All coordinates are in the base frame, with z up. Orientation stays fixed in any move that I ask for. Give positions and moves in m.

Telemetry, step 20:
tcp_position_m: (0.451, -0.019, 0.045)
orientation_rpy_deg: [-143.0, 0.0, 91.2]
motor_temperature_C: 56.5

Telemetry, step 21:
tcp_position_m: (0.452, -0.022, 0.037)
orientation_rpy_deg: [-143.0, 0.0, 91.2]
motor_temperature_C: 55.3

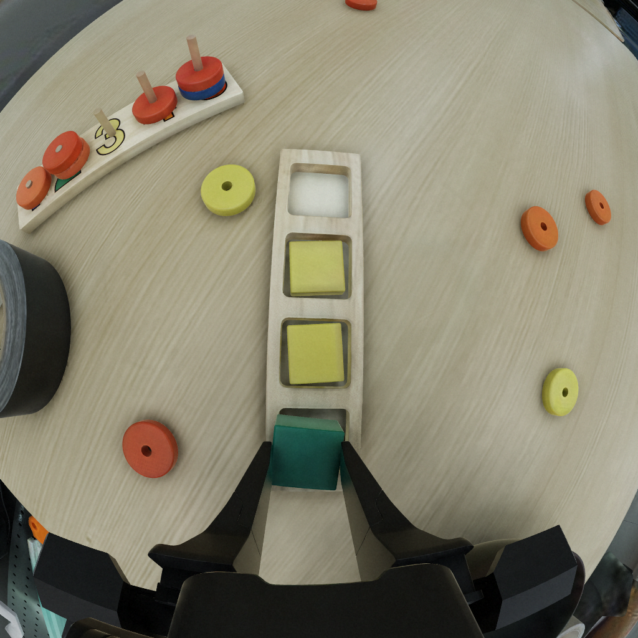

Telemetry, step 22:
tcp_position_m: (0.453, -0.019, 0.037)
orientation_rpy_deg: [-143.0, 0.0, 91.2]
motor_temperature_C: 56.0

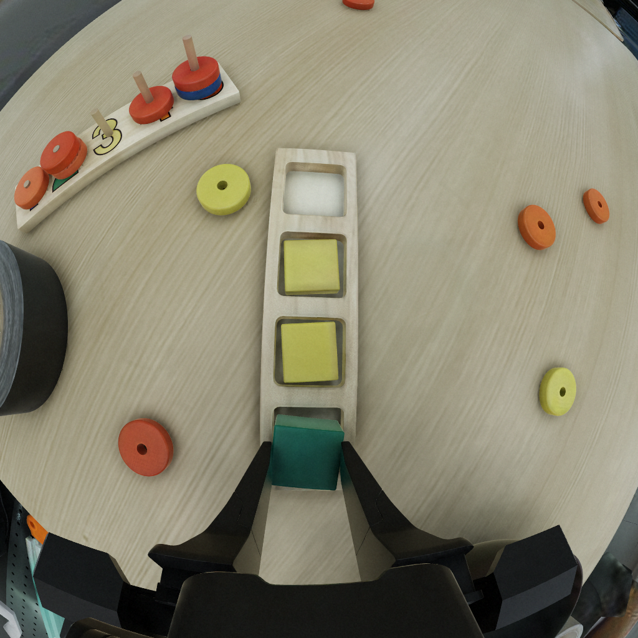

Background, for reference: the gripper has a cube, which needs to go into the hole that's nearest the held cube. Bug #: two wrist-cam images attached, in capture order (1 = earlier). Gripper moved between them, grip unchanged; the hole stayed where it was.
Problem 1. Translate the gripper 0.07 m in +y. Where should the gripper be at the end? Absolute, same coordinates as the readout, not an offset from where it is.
(0.453, 0.051, 0.037)

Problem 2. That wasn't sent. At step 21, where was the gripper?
(0.452, -0.022, 0.037)
